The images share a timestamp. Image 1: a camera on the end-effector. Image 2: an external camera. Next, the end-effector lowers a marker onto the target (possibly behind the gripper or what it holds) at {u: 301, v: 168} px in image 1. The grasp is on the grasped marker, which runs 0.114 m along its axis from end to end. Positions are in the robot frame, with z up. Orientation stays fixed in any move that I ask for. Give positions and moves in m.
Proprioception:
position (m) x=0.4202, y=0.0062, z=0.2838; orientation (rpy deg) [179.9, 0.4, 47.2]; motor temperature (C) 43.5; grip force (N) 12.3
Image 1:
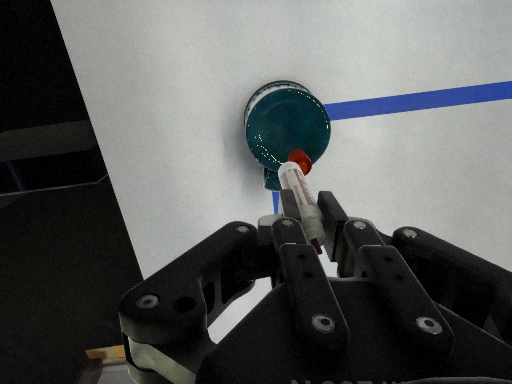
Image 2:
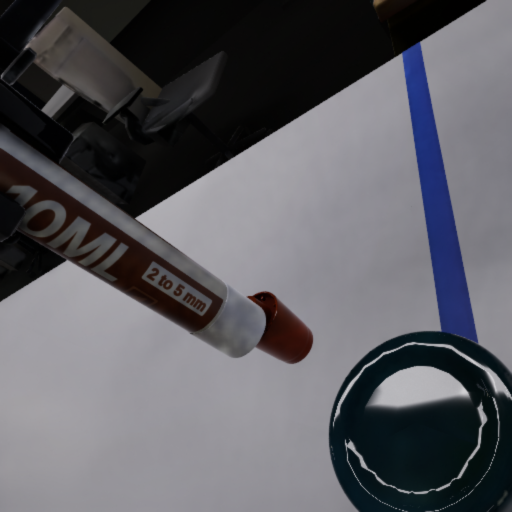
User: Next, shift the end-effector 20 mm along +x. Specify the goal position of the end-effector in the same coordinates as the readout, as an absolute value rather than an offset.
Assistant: x=0.4402, y=0.0062, z=0.2838
